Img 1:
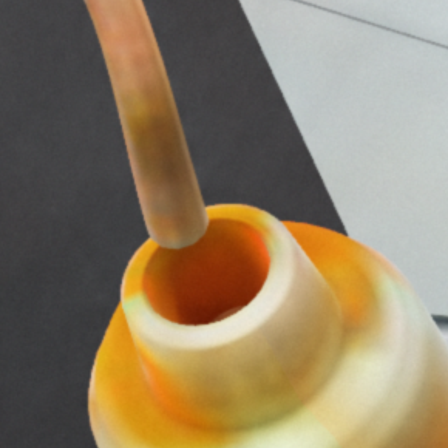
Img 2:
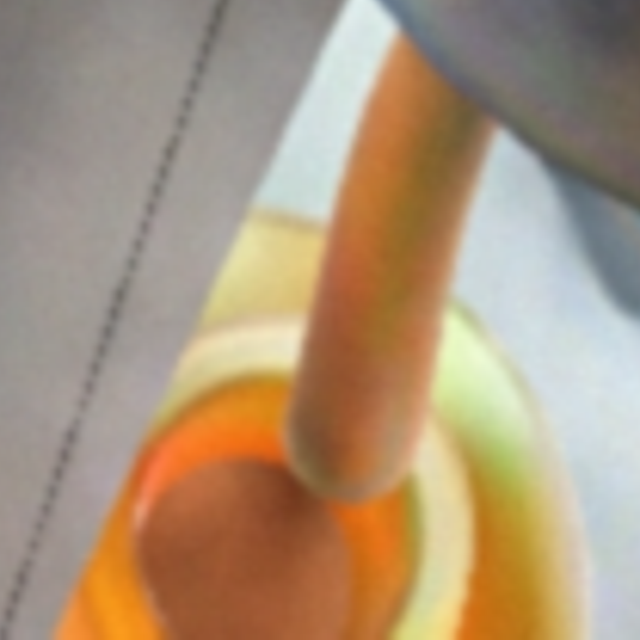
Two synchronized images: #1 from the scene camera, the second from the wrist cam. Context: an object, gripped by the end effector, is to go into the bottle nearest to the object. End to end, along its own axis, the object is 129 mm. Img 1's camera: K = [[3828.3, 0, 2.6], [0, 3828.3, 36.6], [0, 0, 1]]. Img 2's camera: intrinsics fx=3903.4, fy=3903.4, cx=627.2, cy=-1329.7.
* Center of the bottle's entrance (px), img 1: (206, 272)
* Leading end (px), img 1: (180, 227)
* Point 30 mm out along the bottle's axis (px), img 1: (123, 112)
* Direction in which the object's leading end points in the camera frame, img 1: [0.28, 0.59, 0.76]
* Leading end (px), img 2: (347, 435)
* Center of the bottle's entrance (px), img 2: (278, 525)
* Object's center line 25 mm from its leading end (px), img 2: (439, 269)
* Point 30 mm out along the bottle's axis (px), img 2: (369, 397)
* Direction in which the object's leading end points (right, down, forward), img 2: [-0.22, 0.63, 0.75]
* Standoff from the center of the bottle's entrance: 12.0 mm
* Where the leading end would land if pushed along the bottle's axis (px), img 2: (312, 484)
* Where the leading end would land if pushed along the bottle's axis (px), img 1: (212, 290)
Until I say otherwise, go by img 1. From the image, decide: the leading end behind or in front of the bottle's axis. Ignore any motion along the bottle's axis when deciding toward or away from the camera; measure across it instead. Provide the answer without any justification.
In front
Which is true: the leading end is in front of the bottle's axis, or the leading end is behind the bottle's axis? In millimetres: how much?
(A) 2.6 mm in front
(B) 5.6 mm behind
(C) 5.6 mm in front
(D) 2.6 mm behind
A
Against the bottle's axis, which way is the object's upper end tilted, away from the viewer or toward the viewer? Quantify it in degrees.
4° toward
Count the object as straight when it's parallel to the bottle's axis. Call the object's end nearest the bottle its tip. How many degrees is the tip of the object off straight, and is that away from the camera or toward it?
4°, away from the camera
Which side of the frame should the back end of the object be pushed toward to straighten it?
Left
